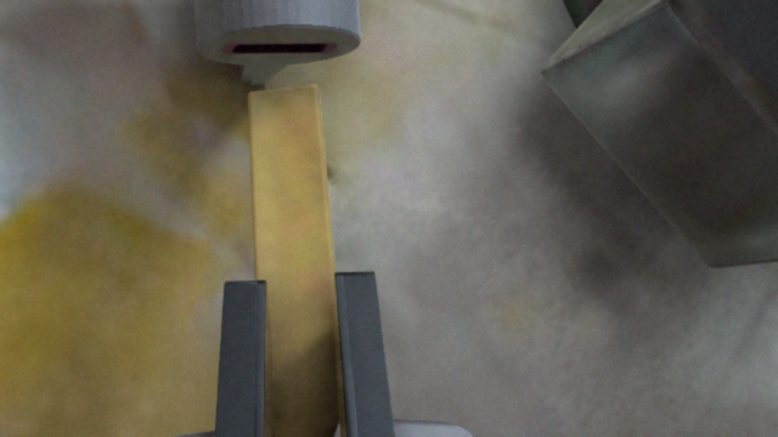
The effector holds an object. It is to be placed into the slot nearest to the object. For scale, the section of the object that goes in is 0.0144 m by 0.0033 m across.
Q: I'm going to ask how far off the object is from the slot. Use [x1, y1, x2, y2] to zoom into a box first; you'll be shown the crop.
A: [130, 0, 480, 350]
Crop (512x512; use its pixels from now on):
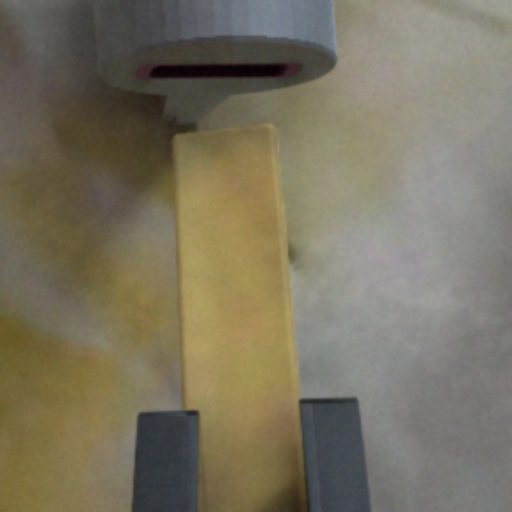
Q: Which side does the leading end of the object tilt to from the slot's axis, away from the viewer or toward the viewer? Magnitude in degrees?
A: away, 14°
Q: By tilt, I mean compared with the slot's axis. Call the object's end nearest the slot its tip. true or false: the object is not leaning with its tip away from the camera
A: false
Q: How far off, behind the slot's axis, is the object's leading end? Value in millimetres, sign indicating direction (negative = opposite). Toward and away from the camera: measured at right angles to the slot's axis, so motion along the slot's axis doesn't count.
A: -3
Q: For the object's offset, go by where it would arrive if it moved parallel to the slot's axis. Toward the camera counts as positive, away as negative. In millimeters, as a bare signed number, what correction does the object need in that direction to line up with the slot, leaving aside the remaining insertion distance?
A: -3
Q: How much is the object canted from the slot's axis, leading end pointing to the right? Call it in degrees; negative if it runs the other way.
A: 0
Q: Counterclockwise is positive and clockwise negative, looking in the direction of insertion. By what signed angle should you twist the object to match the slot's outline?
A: -17°
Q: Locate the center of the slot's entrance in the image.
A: (219, 71)
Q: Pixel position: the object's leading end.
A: (224, 130)
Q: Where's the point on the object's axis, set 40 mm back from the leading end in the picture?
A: (244, 434)
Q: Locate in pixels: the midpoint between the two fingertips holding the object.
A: (250, 473)
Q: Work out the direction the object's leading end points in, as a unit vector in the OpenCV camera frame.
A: [-0.09, -0.95, 0.29]
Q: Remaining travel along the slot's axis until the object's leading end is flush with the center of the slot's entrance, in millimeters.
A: 9 mm
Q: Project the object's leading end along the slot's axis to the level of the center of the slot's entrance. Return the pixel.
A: (219, 65)
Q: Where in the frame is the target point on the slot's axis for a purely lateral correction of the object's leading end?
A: (224, 135)
